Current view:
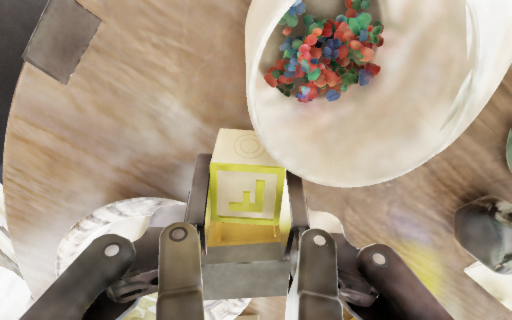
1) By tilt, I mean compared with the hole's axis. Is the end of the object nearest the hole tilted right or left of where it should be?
left
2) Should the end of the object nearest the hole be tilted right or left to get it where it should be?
right
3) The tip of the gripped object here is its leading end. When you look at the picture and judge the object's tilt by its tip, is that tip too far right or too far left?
The tip is too far left.
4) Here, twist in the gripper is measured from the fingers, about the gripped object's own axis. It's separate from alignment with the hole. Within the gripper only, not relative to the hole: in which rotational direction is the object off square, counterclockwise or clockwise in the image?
Clockwise
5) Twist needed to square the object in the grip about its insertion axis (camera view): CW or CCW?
CCW
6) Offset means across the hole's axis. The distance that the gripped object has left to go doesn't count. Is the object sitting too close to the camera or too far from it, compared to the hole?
Too close
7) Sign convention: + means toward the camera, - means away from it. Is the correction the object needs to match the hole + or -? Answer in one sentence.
The correction is -.
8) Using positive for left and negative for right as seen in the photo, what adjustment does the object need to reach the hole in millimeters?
+1.7 mm
